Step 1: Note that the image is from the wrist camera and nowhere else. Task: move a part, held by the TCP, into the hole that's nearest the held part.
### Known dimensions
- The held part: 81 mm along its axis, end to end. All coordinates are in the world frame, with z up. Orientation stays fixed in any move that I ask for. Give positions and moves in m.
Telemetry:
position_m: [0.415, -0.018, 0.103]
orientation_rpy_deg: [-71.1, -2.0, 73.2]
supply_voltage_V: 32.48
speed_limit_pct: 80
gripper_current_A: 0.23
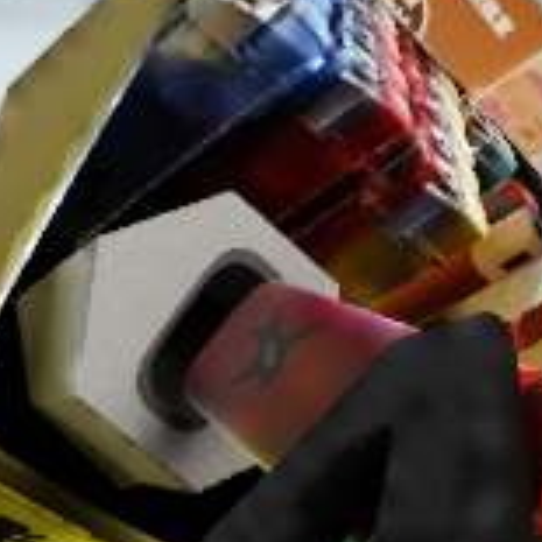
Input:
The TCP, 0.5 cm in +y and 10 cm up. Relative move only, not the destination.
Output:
[0.000, 0.005, 0.100]
